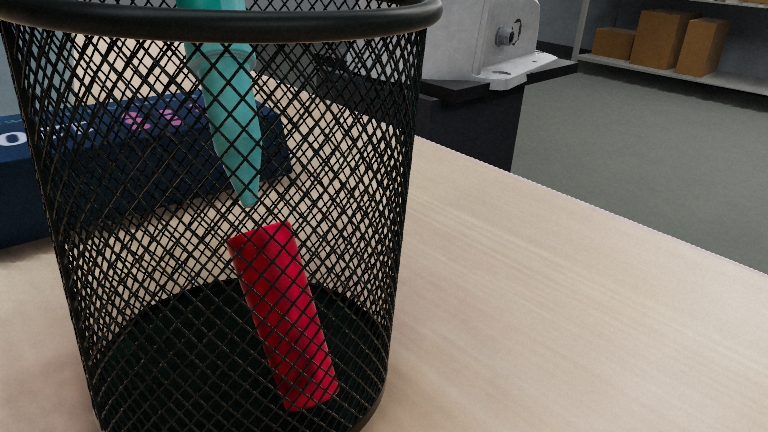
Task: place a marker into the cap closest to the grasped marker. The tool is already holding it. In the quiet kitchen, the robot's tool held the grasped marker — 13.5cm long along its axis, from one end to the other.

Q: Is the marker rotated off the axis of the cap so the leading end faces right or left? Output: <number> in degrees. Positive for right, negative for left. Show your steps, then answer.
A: Leading end at [250, 206]
50 mm back along its center line: [212, 11]
If it were straight, that would be at [184, 5]
The difference has a component of 25.5 px right
At about 4.27 px/mm, that's 25.5 / 4.27 = 6.0 mm
Its tail end leans asin(6.0 / 50) = 7° that way, so its leading end points left
Final answer: -7

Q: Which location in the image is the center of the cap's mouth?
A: [257, 231]

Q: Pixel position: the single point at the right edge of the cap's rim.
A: [284, 222]

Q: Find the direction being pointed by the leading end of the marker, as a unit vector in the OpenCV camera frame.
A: [0.23, 0.96, -0.16]

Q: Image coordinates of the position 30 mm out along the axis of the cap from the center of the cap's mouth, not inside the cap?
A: [220, 118]

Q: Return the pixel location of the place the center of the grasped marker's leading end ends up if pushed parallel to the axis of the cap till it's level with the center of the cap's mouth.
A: [257, 226]

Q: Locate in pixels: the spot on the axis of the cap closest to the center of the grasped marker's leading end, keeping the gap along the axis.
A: [251, 212]
